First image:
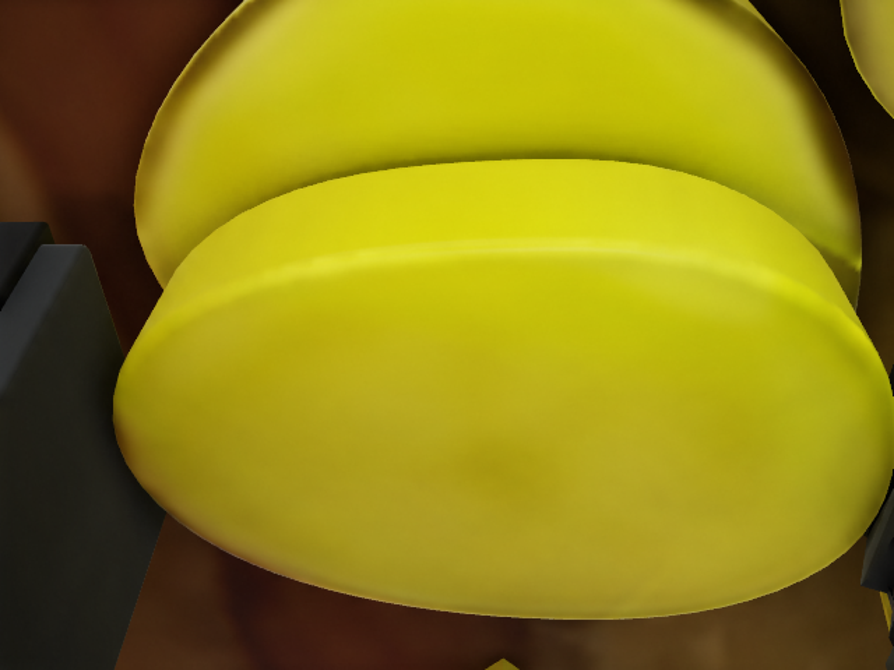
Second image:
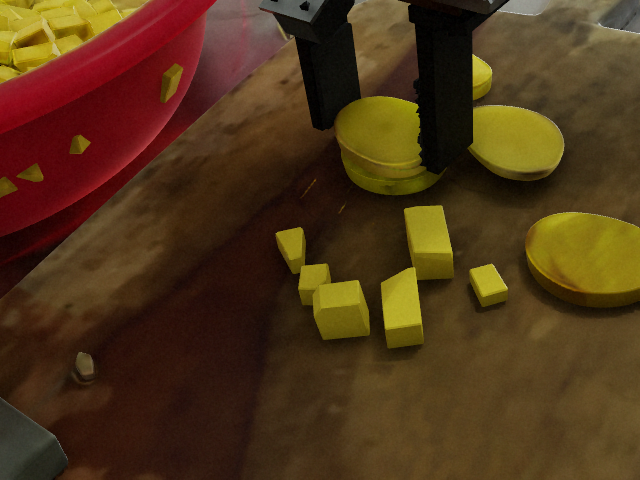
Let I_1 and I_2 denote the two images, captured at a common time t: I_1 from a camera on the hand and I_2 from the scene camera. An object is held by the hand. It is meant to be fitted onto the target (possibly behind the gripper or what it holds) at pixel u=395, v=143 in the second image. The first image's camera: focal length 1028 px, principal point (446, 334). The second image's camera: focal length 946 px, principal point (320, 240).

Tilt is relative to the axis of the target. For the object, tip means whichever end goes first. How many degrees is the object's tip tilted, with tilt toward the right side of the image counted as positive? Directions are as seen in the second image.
2°
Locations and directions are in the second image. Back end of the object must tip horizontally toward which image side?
Right
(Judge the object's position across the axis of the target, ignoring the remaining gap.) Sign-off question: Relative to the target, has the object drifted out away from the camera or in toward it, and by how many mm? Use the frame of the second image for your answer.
In toward the camera, 3.9 mm
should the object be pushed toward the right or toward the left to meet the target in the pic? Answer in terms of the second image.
toward the right
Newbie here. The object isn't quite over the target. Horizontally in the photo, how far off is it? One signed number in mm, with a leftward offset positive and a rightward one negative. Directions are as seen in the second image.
+3.4 mm
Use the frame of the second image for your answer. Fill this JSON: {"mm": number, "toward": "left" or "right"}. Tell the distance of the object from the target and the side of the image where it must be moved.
{"mm": 3.4, "toward": "right"}
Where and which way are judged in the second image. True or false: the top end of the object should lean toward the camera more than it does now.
False
